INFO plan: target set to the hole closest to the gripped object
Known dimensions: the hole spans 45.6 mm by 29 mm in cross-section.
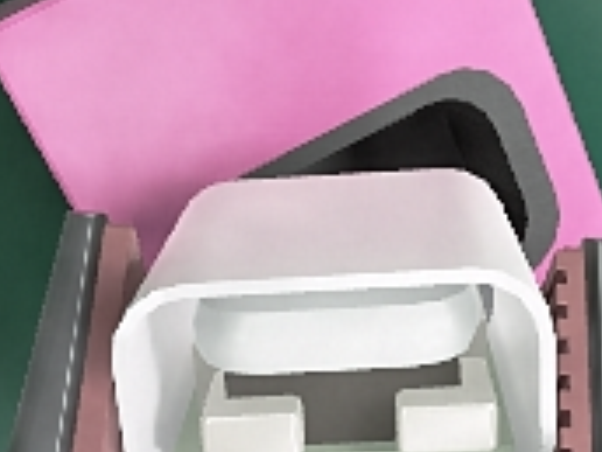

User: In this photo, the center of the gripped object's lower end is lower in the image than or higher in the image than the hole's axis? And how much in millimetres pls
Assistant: higher, 0.8 mm

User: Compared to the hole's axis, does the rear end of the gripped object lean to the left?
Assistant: yes

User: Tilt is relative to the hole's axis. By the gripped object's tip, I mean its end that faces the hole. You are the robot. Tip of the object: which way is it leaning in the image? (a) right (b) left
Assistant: a

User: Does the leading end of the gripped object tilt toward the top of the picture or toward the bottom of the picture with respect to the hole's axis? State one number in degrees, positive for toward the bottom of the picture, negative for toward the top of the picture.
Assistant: -2

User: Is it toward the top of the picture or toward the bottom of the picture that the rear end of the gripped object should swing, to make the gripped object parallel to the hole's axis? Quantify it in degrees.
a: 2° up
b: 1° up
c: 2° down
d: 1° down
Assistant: a

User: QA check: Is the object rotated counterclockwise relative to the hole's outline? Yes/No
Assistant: No

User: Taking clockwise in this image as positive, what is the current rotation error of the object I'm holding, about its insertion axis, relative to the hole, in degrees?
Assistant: +21°

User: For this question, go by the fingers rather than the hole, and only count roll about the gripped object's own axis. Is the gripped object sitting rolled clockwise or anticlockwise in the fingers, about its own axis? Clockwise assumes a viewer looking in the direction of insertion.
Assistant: anticlockwise

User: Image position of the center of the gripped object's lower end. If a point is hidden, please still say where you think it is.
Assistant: [343, 267]

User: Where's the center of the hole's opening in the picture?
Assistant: [379, 233]

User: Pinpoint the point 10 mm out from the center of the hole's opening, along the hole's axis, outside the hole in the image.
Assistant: [398, 250]

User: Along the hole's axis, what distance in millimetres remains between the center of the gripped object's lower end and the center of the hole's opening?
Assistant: 19.4 mm

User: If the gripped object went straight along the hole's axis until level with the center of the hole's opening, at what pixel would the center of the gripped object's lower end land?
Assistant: [311, 233]

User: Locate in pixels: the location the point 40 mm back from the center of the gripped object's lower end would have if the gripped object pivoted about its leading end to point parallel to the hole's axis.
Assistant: [436, 366]
